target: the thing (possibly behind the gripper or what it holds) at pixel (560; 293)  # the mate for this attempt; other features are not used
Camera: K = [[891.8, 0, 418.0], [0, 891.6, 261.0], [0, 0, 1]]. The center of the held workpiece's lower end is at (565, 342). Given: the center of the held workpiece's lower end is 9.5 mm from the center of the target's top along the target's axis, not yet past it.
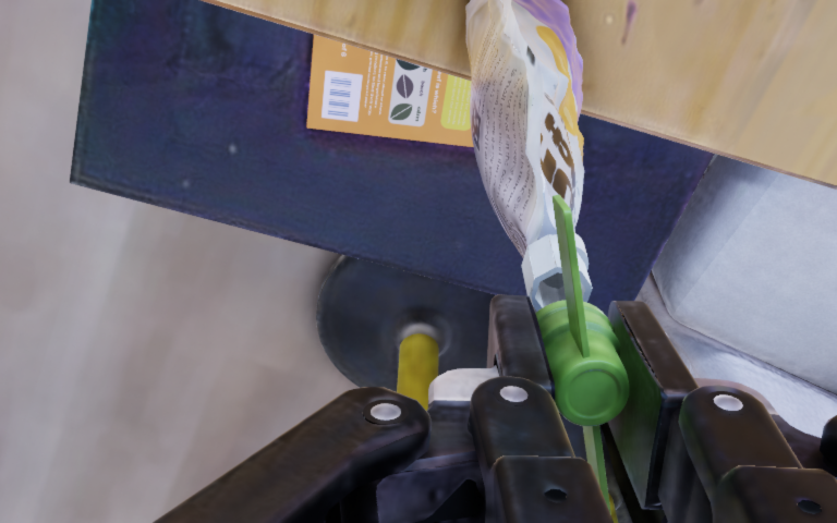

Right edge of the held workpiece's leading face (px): (612, 329)
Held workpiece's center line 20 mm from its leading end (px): (594, 395)
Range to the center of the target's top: 17.6 cm
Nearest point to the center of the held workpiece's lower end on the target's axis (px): (567, 322)
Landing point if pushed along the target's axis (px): (558, 313)
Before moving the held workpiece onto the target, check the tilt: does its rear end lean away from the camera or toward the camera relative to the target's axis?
Toward
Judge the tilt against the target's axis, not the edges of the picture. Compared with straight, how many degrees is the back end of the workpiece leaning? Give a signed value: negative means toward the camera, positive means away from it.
-10°
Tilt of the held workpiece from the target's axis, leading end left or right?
Left
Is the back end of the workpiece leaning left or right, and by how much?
Right, 8°
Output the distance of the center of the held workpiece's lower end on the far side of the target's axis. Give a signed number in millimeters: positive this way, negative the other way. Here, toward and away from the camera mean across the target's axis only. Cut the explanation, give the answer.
4.6
